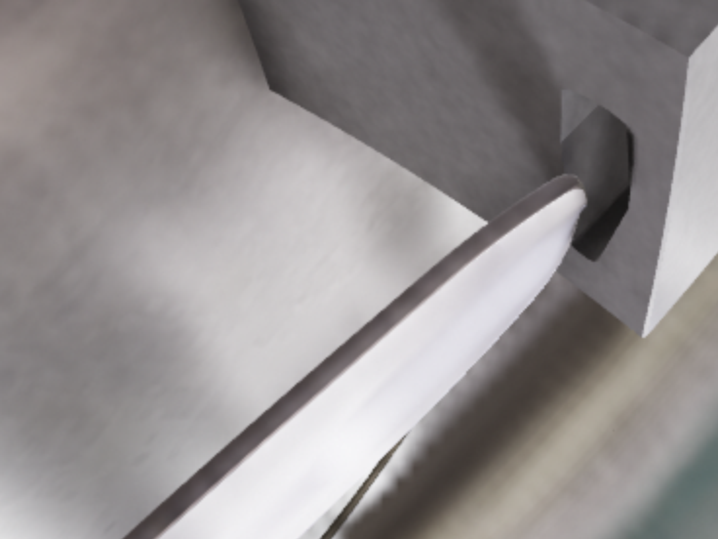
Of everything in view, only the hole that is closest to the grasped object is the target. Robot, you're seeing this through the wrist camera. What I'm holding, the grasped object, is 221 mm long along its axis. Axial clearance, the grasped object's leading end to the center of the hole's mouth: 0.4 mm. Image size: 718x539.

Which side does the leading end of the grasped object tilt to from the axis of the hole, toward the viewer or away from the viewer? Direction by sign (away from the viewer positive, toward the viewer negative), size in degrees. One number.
5

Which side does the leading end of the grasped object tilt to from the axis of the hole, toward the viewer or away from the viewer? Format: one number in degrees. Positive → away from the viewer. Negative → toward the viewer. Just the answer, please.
5

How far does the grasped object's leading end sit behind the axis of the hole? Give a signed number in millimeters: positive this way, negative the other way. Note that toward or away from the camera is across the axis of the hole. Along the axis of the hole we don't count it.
2

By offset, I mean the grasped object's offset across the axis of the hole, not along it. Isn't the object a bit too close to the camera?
No
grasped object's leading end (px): (582, 198)
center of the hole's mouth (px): (593, 188)
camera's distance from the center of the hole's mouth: 9.1 cm
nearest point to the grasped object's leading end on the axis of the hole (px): (591, 191)
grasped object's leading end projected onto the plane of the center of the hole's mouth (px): (584, 195)
